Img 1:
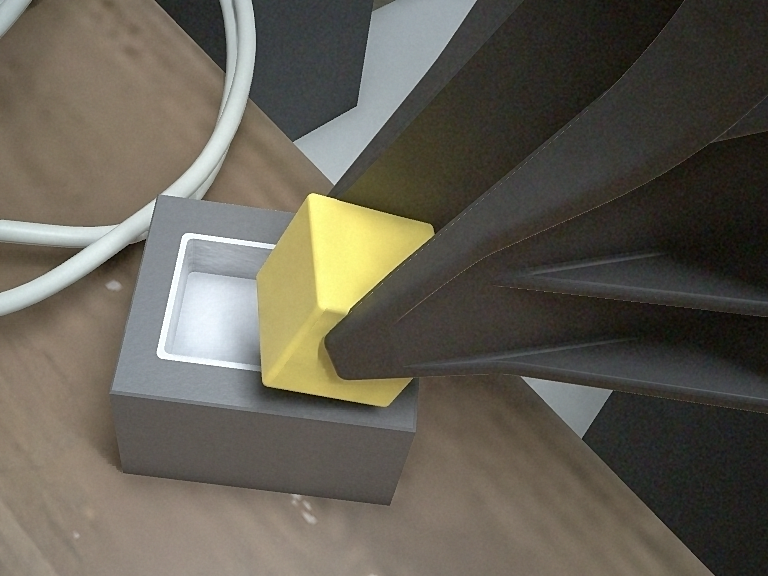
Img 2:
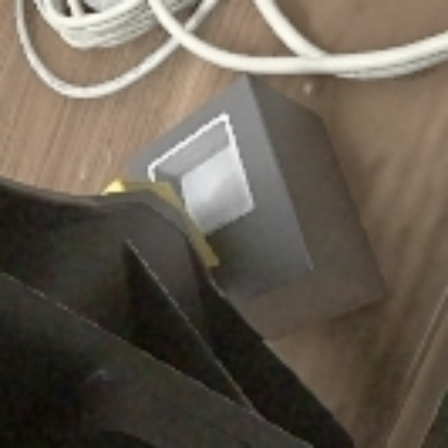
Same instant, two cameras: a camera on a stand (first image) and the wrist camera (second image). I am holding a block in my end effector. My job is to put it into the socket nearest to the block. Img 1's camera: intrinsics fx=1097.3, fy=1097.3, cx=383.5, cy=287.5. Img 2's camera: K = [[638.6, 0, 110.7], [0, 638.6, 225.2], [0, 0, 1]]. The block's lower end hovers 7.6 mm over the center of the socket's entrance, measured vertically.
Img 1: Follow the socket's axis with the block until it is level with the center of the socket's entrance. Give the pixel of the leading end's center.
(316,361)
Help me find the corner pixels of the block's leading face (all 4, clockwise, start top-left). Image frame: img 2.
(101,235), (168,180), (222,263), (148,315)
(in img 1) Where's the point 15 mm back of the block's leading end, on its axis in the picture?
(356,294)
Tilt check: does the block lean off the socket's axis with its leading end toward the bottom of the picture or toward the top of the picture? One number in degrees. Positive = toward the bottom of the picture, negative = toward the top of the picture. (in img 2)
-8.8
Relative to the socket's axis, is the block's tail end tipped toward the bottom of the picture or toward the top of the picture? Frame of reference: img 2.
down
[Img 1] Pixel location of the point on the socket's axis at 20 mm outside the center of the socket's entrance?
(247,243)
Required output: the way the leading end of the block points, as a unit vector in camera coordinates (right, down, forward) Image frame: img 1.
[-0.46, 0.58, 0.67]
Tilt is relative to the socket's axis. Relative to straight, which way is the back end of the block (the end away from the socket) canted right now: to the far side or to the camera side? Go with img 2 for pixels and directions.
Camera side
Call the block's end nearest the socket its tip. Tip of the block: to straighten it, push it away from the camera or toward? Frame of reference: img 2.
Toward
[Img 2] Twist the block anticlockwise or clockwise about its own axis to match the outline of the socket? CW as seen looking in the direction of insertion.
clockwise
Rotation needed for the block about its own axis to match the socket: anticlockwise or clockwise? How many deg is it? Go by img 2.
9.4° clockwise
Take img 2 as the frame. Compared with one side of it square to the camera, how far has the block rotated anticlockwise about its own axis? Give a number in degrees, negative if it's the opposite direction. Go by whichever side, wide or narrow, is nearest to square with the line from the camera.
+27.0
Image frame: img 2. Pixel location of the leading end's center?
(158,249)
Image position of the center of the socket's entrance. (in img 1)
(244,302)
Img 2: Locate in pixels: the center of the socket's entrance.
(196,185)
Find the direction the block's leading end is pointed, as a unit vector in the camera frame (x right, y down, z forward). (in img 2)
[0.53, -0.03, 0.85]
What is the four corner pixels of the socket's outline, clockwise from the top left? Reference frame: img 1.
(188,237), (320,255), (305,371), (162,353)
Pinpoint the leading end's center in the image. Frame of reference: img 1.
(320,342)
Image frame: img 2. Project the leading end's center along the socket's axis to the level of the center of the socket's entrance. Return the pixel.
(178,254)
